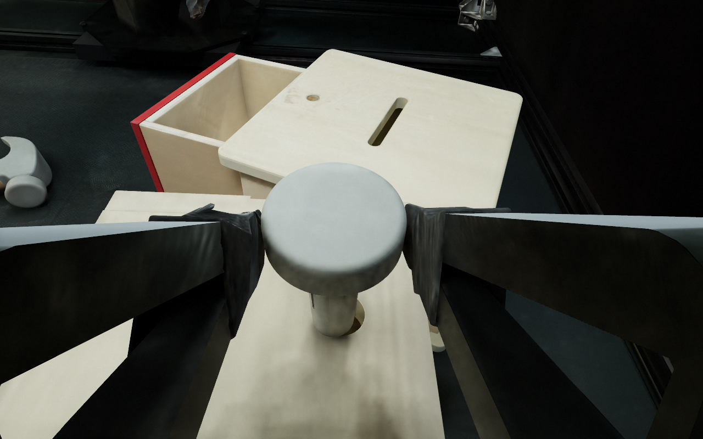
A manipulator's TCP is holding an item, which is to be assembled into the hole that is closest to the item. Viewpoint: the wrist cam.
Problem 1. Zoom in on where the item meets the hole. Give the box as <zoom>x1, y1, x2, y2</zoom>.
<zoom>260, 220, 450, 410</zoom>
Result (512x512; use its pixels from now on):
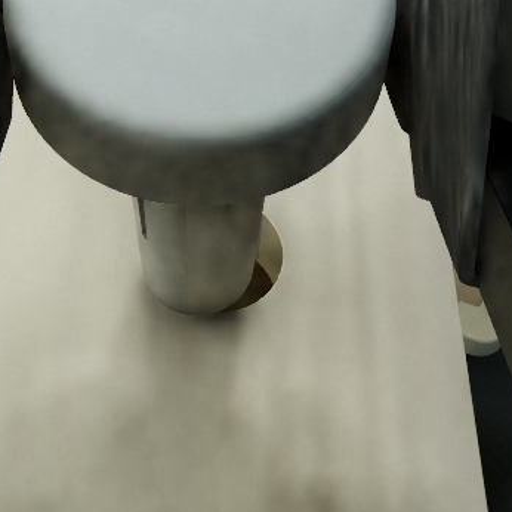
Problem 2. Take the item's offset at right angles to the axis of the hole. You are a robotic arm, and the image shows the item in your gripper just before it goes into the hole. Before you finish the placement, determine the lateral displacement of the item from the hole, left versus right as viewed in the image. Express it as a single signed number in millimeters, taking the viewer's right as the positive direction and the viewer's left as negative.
-2 mm
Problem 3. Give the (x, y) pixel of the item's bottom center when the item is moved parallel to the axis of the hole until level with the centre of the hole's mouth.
(197, 268)
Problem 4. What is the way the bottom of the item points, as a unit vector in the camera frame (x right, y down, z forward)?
[-0.04, 0.62, 0.78]
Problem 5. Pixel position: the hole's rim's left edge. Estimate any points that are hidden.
(151, 249)
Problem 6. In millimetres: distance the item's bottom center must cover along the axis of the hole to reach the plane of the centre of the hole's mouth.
1 mm
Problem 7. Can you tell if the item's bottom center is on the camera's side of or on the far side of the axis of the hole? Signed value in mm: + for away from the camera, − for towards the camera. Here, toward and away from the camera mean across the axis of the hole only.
-2
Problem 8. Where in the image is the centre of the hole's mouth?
(217, 252)
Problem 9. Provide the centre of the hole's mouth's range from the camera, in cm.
14.5 cm
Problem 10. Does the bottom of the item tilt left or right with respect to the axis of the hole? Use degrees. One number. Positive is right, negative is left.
1
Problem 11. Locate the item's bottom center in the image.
(197, 263)
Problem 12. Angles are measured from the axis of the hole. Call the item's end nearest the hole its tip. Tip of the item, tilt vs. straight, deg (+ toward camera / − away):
-5°
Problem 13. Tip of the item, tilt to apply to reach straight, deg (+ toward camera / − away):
5°
